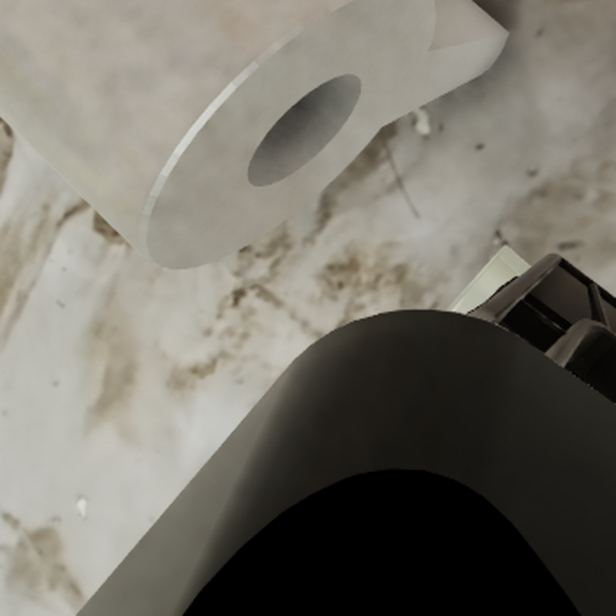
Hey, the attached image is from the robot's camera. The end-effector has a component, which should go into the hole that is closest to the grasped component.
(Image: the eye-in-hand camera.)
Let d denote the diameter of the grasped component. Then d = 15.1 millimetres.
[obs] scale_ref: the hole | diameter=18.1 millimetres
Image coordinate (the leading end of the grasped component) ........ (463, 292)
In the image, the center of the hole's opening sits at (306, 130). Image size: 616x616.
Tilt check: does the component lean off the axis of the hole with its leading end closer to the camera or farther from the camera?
closer
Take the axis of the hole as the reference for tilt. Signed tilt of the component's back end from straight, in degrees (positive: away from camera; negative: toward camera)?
+8°
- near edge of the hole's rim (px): (286, 111)
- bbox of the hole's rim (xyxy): [247, 74, 361, 186]
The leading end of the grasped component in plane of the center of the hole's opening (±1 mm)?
no
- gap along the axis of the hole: 27.6 mm
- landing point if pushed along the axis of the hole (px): (298, 140)
